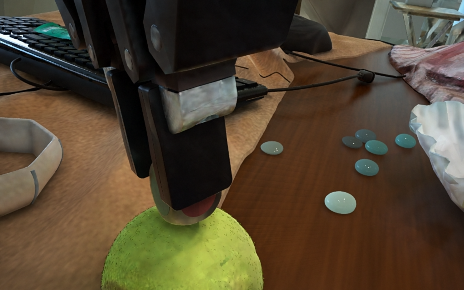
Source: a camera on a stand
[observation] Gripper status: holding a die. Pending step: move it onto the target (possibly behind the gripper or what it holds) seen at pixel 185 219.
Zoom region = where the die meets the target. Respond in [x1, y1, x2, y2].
[150, 170, 250, 270]
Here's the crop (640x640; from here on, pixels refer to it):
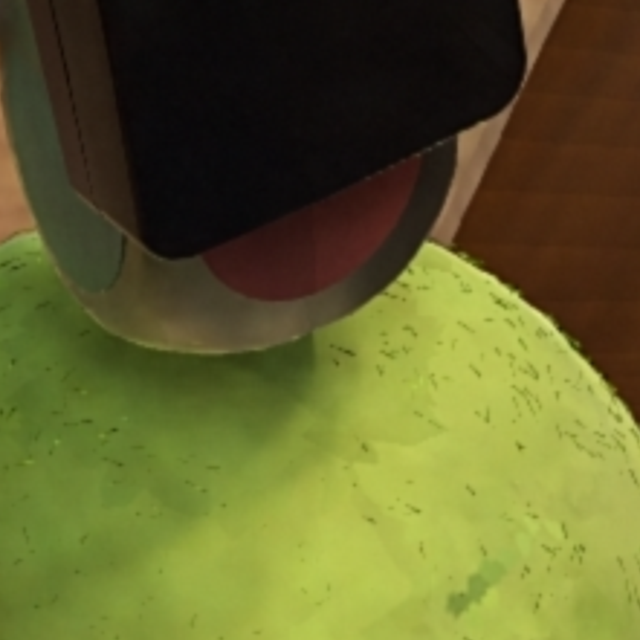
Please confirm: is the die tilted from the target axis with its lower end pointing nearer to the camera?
Yes
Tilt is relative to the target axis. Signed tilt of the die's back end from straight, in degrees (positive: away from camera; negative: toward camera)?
+8°
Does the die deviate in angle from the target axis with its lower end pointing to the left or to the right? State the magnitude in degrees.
Right, 7°
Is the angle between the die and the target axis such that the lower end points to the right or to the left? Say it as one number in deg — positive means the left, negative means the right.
-7
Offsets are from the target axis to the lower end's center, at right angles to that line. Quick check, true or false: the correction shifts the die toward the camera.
False
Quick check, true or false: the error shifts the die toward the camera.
True
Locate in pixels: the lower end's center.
[228, 253]
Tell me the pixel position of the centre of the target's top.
[227, 316]
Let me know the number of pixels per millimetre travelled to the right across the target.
17.7
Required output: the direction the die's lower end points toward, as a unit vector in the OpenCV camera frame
[0.04, 0.93, 0.37]
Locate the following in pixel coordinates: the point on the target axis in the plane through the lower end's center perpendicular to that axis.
[231, 226]
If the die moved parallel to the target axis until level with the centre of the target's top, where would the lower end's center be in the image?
[224, 344]
